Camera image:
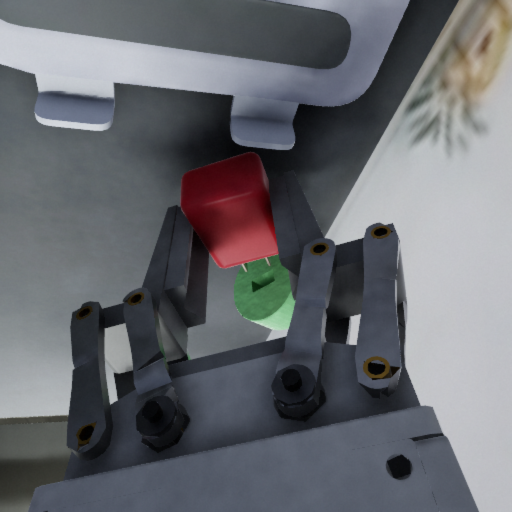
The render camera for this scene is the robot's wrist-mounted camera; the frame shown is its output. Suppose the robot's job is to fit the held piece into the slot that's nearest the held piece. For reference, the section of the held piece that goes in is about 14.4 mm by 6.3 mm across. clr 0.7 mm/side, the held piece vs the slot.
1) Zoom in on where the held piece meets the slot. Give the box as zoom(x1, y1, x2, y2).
zoom(160, 160, 340, 340)
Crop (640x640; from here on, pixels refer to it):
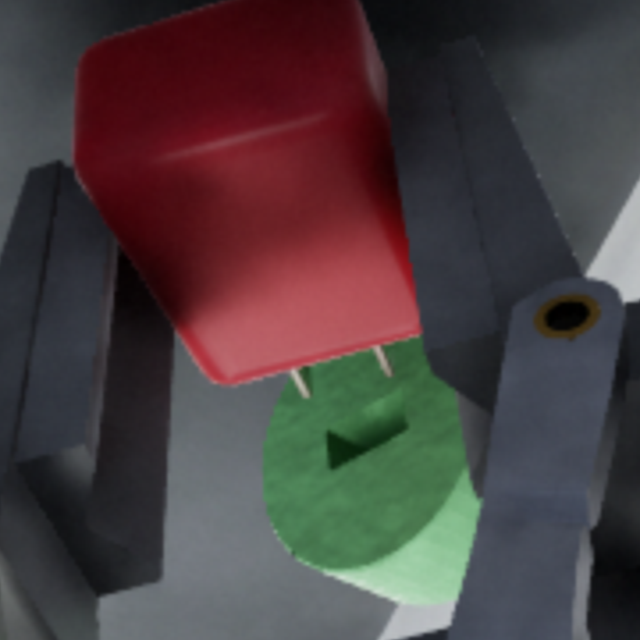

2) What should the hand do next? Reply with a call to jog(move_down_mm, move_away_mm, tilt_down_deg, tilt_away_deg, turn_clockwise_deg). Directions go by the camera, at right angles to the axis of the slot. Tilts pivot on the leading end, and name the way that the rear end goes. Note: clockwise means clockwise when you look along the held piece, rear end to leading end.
jog(6.5, 2.9, 21, 15, 2)

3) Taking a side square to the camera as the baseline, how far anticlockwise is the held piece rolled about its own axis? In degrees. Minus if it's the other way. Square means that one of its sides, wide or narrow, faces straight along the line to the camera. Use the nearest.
-16
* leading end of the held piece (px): (348, 371)
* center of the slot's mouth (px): (365, 429)
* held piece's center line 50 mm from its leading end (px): (230, 141)
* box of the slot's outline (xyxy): [324, 387, 408, 472]
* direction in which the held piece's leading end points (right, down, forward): [0.29, 0.57, 0.77]
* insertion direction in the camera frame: [0.66, 0.36, 0.66]
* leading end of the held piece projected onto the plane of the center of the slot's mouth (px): (396, 398)
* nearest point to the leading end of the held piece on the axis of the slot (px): (316, 405)
